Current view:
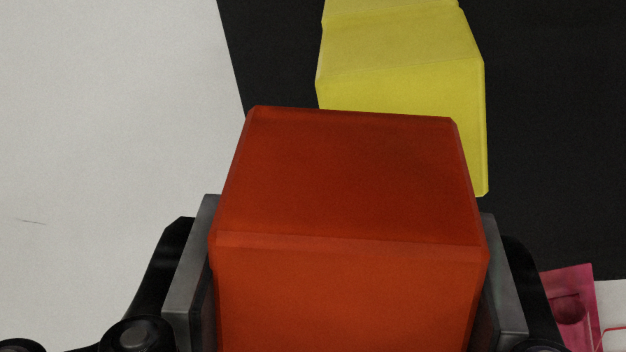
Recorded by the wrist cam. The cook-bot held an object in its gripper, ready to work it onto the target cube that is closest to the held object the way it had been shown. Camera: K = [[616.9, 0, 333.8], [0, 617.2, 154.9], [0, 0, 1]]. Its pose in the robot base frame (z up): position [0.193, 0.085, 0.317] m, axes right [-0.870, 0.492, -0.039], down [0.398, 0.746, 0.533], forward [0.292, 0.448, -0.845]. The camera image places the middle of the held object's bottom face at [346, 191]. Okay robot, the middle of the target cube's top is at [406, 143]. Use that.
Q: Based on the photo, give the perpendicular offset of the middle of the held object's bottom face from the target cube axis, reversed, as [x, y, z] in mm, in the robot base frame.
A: [-13.0, 13.0, 0.0]

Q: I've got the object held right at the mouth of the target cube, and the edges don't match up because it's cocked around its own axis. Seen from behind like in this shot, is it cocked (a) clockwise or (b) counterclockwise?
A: a

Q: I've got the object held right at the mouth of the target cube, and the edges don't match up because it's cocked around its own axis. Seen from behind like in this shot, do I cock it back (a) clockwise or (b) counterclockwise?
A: b

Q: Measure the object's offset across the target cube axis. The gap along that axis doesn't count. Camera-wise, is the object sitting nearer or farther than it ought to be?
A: nearer

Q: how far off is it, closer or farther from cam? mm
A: closer, 6.2 mm

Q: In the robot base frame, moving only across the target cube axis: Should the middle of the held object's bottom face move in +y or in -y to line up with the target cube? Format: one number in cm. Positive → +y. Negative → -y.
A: 1.30

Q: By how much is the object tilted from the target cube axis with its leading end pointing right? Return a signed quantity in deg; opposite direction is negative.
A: 0

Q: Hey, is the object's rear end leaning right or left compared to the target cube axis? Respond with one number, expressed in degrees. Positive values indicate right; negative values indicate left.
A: 0

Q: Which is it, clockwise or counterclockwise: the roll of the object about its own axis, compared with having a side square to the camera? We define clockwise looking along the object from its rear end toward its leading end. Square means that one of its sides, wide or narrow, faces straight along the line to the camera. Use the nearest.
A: Clockwise

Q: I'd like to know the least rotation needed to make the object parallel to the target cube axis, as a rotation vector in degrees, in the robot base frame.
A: [0, 0, 0]

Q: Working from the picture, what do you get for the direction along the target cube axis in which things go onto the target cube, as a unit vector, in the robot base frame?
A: [0.00, 0.00, -1.00]

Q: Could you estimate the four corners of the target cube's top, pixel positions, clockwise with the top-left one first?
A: [316, 82], [483, 61], [487, 197], [340, 212]

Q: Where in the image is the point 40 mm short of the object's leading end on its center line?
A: [342, 305]

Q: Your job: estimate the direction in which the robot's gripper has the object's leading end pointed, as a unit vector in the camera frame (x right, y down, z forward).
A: [0.04, -0.54, 0.84]

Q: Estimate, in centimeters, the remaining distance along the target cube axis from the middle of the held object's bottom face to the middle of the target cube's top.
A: 3.32 cm

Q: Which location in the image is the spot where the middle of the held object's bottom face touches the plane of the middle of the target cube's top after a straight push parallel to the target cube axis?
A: [349, 128]

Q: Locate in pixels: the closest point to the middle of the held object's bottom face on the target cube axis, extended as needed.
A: [413, 208]

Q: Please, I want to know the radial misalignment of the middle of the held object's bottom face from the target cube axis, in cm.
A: 1.84 cm
